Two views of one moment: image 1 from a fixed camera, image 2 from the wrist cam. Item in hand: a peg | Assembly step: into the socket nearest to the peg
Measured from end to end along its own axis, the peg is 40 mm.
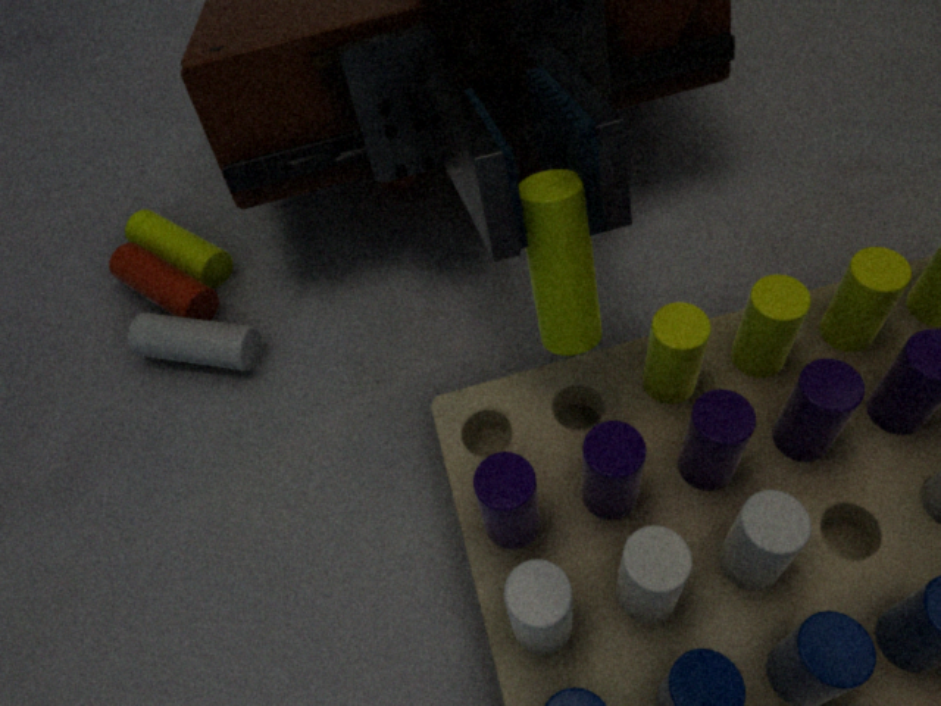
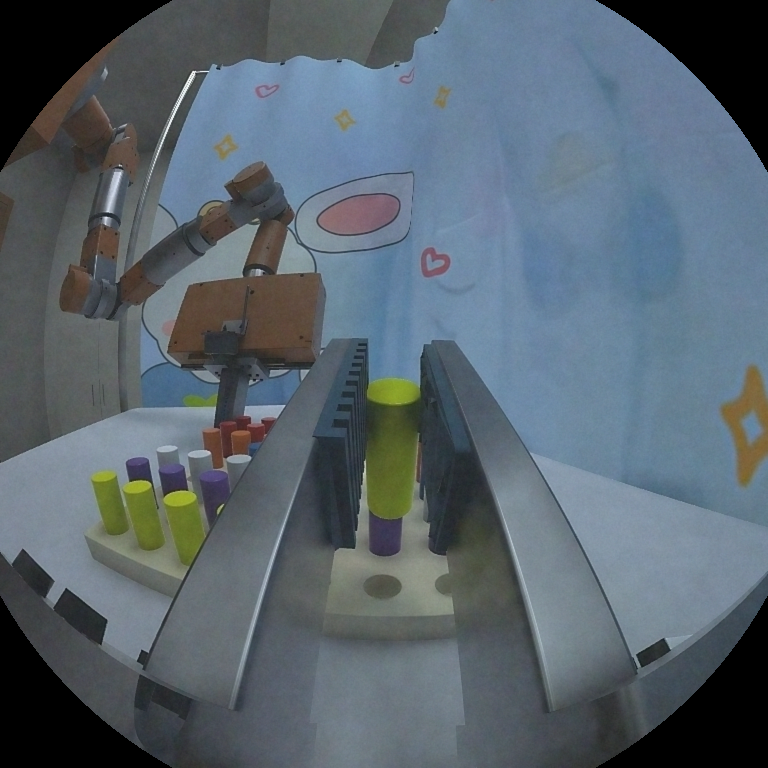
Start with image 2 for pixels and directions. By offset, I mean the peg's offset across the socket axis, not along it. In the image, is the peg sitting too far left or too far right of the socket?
Right
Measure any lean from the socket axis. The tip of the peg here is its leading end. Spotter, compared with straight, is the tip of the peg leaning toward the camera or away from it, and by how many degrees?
Away from the camera, 21.1°
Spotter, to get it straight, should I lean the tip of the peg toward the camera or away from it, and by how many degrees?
Toward the camera, 21.1°
